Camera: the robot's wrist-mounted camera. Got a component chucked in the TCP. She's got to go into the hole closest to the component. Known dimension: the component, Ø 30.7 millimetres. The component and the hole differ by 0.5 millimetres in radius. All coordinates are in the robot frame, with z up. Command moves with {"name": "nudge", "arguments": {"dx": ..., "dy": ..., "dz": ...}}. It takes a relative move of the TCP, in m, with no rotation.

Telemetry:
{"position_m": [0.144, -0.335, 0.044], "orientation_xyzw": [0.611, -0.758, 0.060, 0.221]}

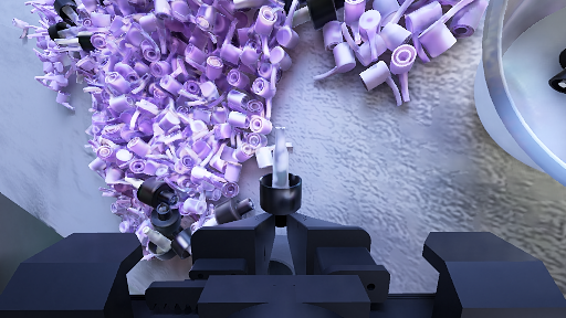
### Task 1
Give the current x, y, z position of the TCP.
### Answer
[0.144, -0.335, 0.044]
